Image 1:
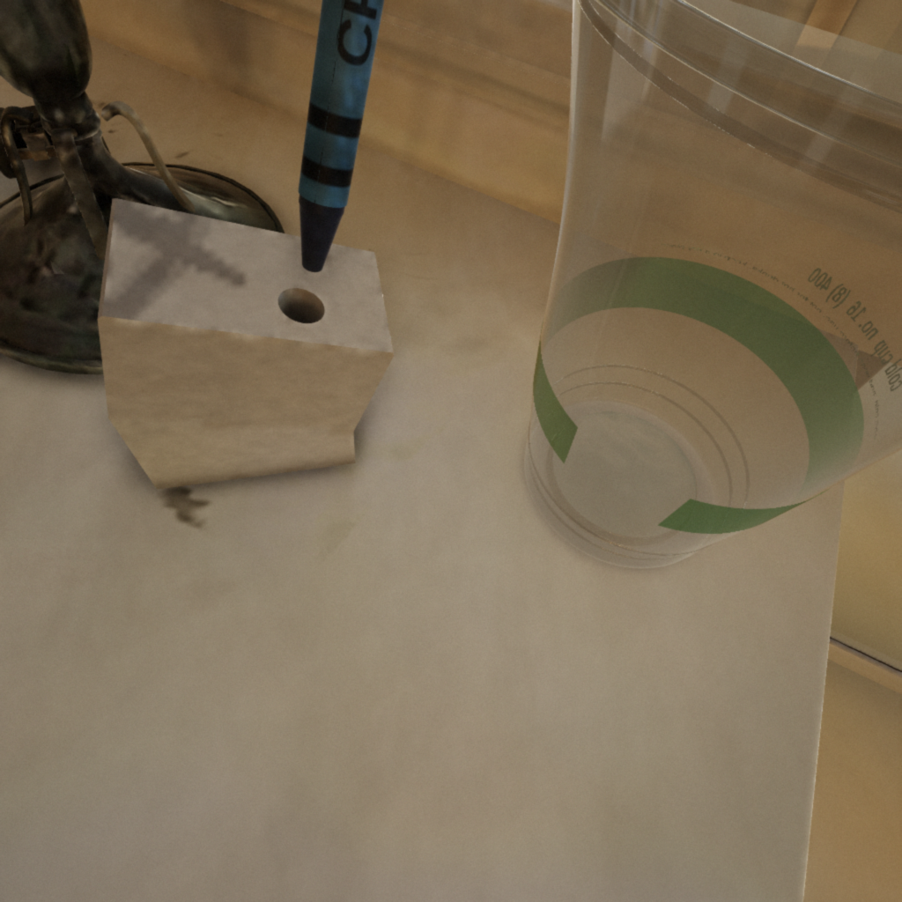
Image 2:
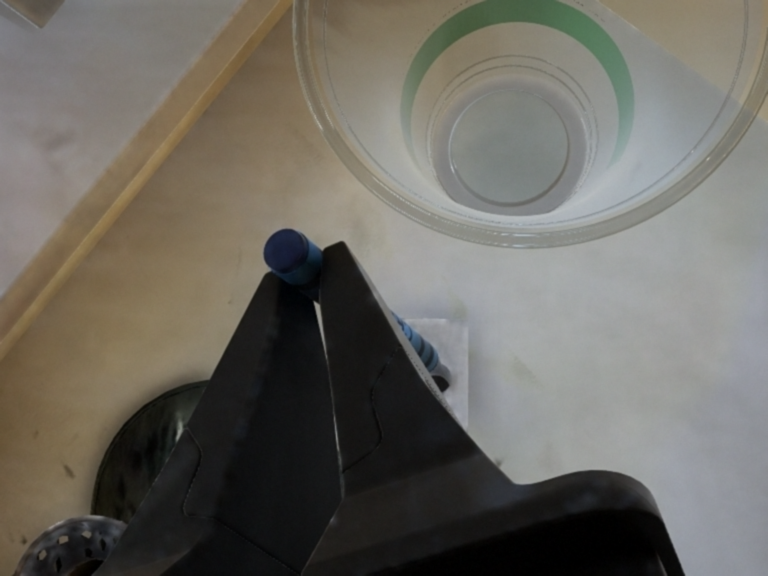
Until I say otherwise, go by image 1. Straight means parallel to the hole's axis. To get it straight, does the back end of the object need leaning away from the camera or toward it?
Toward the camera
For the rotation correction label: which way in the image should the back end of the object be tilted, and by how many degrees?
Right, 7°
